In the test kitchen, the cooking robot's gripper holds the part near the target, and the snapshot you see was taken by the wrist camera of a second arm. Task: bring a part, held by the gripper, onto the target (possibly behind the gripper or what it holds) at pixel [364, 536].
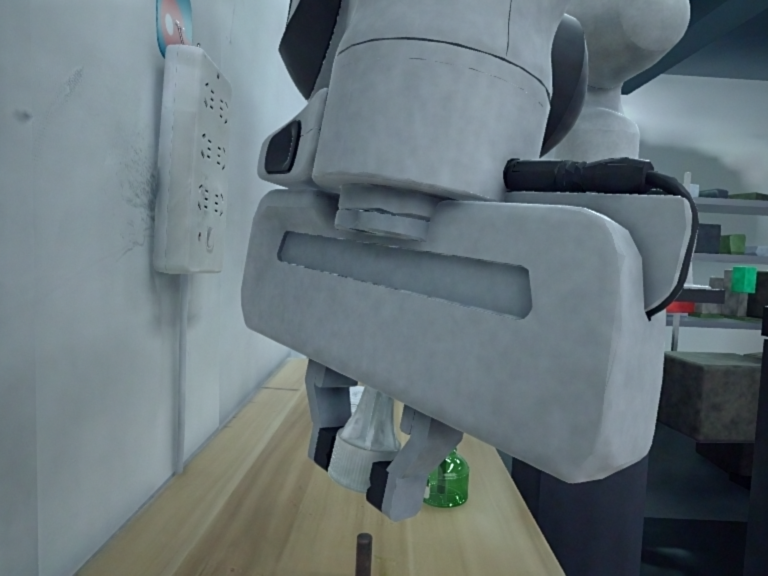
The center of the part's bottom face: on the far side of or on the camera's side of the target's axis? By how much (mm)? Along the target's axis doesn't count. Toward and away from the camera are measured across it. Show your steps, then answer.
Lower end at (361, 477), target at (364, 536)
Gap along the axis ≈ 27.5 mm
Pushed straight on, it lands at (358, 541)
Its miss has a component of 5.1 px towards the camera
Scale that way ≈ 1.3 px/mm
Offset = 5.1 / 1.3 = 3.9 mm
Answer: 3.9 mm to the camera's side
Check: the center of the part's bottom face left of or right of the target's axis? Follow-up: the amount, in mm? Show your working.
Lower end at (361, 477), target at (364, 536)
Gap along the axis ≈ 27.5 mm
Pushed straight on, it lands at (358, 541)
Its miss has a component of 6.1 px left
Scale that way ≈ 2.34 px/mm
Offset = 6.1 / 2.34 = 2.6 mm
Answer: 2.6 mm left
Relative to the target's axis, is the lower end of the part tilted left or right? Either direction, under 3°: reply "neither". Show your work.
Lower end at (361, 477)
30 mm back along its center line: (375, 408)
If it were straight, that would be at (364, 407)
The difference has a component of 11.2 px right
At about 2.39 px/mm, that's 11.2 / 2.39 = 4.7 mm
Its back end leans asin(4.7 / 30) = 9° that way, so its lower end points left
Answer: left
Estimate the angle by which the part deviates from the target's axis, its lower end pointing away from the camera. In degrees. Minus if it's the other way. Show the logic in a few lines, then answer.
Lower end at (361, 477)
30 mm back along its center line: (375, 408)
If it were straight, that would be at (364, 407)
The difference has a component of 0.4 px away from the camera
At about 0.71 px/mm, that's 0.4 / 0.71 = 0.6 mm
Its back end leans asin(0.6 / 30) = 1° that way, so its lower end points towards the camera
Answer: -1
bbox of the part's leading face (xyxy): [327, 463, 394, 494]
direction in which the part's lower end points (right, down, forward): [-0.20, 0.98, 0.03]
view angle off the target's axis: 60°
